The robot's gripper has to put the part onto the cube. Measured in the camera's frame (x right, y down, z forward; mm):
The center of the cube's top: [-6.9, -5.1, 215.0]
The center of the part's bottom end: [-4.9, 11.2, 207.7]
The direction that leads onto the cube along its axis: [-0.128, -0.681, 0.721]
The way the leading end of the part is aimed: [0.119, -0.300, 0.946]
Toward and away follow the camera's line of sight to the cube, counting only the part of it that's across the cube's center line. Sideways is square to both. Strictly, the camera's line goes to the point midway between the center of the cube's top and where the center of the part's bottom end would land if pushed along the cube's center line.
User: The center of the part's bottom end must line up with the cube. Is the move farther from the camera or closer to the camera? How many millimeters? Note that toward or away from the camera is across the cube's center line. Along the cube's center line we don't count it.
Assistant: closer, 7 mm

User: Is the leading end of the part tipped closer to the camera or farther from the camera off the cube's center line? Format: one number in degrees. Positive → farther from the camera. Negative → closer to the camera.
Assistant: 27

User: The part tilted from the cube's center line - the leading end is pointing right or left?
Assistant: right
